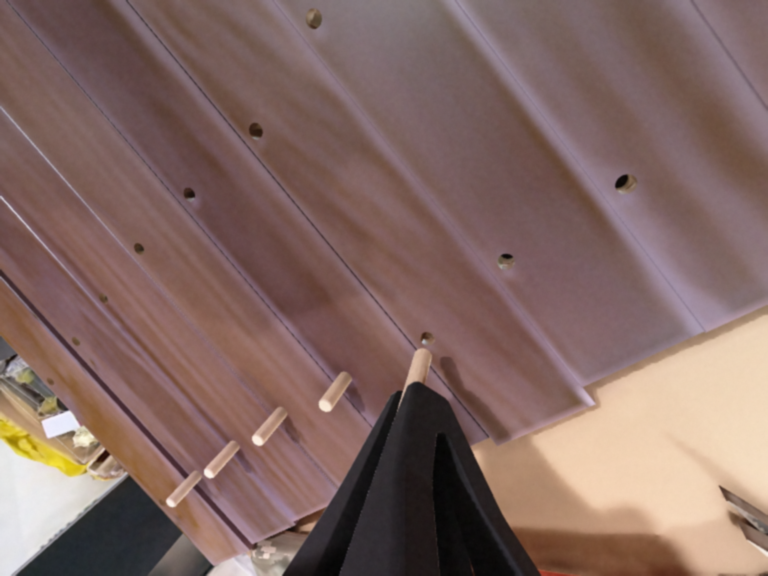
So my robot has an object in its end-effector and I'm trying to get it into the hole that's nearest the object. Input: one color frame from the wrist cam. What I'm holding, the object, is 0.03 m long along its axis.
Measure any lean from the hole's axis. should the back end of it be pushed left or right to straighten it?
left

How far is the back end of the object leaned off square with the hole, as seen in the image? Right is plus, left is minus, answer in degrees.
6°

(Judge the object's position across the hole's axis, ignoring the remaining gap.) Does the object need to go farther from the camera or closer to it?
Farther from the camera, by 3.6 mm.

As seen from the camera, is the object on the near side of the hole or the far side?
near

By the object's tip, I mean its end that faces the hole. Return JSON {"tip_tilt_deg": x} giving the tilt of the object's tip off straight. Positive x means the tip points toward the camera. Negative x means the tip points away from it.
{"tip_tilt_deg": 7}

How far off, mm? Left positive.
-1.0 mm

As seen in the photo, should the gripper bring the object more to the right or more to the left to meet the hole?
It should bring it more to the left.

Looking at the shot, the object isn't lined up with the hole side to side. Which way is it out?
Right
